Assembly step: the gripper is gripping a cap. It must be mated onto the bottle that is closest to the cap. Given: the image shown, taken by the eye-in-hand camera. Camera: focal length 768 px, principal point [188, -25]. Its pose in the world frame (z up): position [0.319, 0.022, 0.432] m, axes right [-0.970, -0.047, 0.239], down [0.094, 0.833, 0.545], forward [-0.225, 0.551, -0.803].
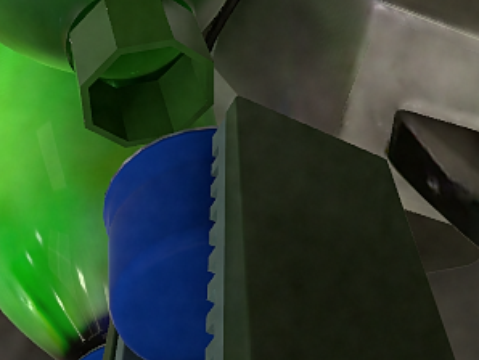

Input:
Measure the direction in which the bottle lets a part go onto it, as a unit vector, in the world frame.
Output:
[0.00, 0.00, -1.00]
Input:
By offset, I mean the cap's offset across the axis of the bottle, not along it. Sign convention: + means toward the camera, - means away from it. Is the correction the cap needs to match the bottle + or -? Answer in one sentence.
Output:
The correction is +.
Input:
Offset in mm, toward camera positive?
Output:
-2.3 mm
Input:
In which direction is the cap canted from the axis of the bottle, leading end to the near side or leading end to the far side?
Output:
Far side
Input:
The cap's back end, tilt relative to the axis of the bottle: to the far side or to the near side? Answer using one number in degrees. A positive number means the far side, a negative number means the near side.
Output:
-6.0
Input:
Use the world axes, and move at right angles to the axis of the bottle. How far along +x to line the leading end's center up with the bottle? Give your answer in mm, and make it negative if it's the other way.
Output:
4.2
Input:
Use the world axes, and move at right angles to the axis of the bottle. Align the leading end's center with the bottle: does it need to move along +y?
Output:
No
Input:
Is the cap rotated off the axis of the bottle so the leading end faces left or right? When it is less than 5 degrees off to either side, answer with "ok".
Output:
Right
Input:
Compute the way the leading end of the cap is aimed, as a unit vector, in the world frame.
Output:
[-0.16, 0.07, -0.98]
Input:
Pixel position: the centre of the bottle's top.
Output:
[149, 95]
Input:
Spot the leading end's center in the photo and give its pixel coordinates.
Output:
[207, 206]
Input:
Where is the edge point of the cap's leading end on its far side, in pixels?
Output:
[226, 273]
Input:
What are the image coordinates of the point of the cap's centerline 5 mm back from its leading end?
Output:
[211, 231]
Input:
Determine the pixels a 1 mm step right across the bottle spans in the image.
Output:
5.7
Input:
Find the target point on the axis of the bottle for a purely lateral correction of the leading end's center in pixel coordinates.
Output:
[181, 204]
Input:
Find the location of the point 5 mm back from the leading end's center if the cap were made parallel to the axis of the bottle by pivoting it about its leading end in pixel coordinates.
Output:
[216, 232]
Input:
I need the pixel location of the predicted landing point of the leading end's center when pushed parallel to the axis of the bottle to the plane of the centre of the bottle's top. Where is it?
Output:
[172, 98]
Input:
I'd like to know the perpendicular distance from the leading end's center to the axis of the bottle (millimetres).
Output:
4.4
